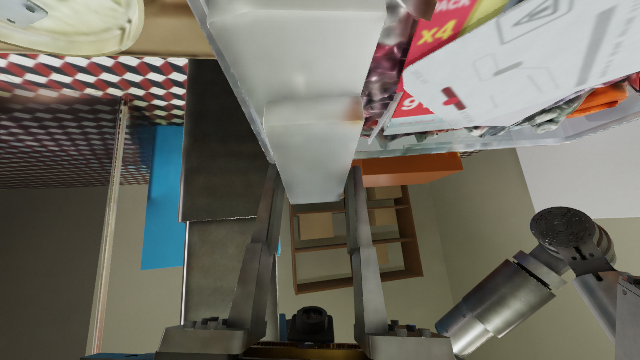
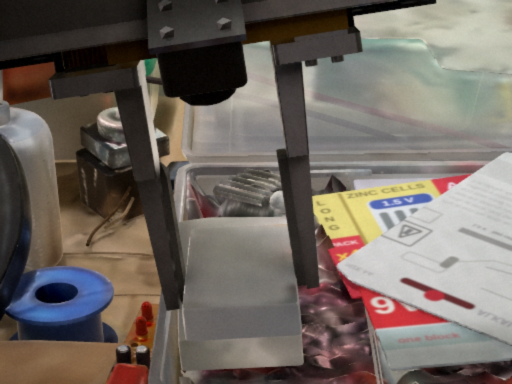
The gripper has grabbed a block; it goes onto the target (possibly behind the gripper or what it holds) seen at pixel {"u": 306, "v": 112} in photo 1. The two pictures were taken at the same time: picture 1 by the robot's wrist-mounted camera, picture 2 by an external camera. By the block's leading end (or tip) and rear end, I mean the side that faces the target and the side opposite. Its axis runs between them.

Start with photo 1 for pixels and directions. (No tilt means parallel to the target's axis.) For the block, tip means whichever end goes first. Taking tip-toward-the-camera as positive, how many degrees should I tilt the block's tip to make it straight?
12 degrees
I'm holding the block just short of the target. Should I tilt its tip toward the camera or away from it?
Toward the camera.
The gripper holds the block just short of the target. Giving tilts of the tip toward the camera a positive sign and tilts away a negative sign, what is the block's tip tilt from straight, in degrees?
-12°
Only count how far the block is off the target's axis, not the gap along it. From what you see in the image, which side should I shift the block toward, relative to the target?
The left
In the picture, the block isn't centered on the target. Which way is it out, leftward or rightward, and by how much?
Rightward, 2 mm
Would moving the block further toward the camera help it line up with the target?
Yes
